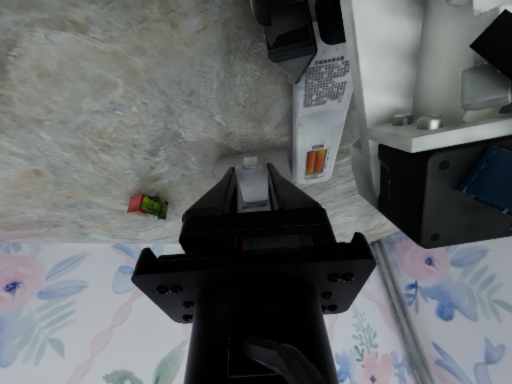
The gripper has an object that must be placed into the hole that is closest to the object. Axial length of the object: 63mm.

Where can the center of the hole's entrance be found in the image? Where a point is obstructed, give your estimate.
[254, 206]
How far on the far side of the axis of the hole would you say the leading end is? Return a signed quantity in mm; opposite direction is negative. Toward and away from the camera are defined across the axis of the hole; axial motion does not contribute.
+4.0
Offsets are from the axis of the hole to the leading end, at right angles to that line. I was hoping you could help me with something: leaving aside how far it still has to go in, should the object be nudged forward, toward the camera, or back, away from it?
forward
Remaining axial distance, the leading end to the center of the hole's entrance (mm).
2.5 mm
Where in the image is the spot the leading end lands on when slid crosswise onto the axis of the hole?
[253, 205]
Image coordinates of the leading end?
[255, 200]
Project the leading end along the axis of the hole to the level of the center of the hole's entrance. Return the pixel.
[256, 201]
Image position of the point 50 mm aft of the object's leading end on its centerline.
[252, 173]
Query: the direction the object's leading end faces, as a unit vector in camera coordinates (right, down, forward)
[0.06, 0.48, 0.87]
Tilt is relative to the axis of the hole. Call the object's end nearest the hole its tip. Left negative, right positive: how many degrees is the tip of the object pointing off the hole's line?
-5°
